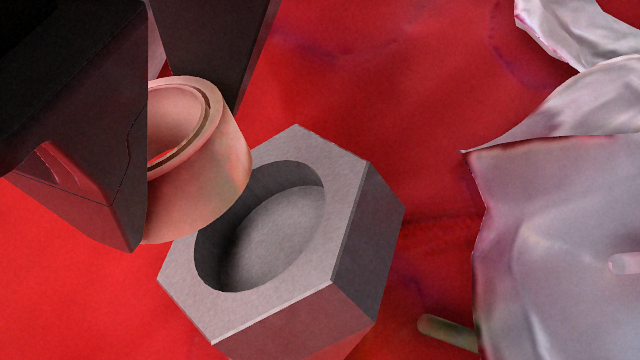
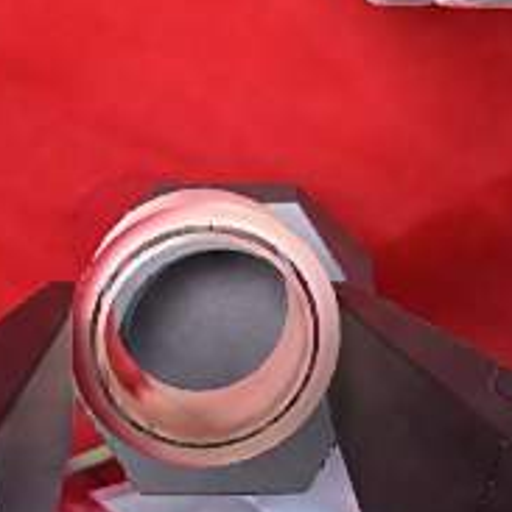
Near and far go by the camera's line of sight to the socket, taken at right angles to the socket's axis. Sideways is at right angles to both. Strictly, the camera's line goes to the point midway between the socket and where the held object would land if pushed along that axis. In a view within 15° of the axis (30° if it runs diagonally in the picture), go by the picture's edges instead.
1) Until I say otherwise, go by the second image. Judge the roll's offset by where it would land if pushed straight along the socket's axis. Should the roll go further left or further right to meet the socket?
right
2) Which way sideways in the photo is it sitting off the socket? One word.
left
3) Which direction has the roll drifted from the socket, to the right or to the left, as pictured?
It has drifted to the left.
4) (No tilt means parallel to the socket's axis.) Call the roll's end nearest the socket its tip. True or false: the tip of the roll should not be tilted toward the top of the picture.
True
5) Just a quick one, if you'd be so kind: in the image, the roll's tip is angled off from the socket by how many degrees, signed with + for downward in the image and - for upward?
-12°
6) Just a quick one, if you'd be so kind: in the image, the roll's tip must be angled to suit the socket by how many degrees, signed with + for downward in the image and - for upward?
+12°
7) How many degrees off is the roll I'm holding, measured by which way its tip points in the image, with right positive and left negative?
-8°
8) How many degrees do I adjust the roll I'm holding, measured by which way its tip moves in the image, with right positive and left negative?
8°
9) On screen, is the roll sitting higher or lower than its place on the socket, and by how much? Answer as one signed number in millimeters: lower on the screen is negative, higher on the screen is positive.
+9 mm
